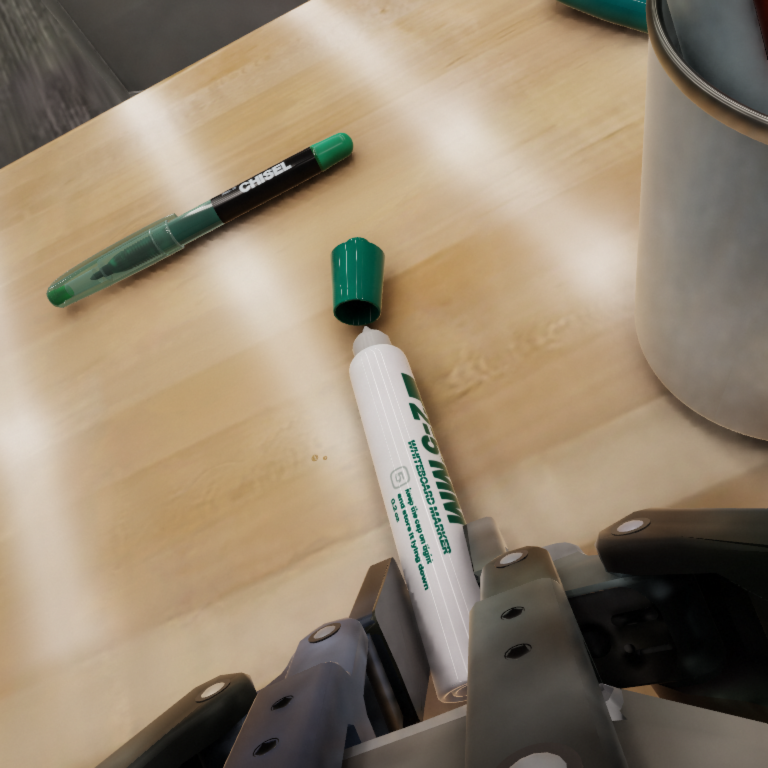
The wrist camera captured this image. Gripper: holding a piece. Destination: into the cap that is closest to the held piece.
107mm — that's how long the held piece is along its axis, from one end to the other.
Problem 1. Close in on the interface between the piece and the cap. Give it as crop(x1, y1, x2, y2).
crop(280, 240, 500, 460)
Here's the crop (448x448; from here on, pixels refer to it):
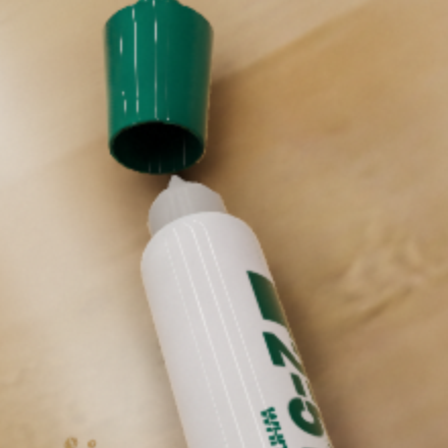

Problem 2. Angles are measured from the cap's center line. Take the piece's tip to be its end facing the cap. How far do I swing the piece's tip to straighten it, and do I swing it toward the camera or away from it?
12°, toward the camera

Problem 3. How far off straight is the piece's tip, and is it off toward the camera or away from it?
12°, away from the camera

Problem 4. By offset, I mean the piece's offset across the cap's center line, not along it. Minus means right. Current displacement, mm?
-3 mm

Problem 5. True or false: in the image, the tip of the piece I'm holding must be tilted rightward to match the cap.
True

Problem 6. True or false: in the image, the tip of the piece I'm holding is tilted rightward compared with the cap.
False

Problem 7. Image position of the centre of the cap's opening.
(156, 148)

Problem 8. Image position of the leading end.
(174, 177)

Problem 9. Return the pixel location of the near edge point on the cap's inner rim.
(156, 122)

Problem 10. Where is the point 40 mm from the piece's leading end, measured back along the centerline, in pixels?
(240, 386)

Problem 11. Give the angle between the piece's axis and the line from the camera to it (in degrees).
46°

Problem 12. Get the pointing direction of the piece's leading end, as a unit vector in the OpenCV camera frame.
[-0.24, -0.75, 0.62]

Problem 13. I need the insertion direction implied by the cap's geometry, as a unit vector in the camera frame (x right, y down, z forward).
[-0.01, -0.88, 0.47]

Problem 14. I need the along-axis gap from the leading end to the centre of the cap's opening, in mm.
5 mm

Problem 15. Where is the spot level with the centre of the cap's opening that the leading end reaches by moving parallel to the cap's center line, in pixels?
(174, 149)

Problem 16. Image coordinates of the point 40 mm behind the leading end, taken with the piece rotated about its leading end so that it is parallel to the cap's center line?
(173, 421)
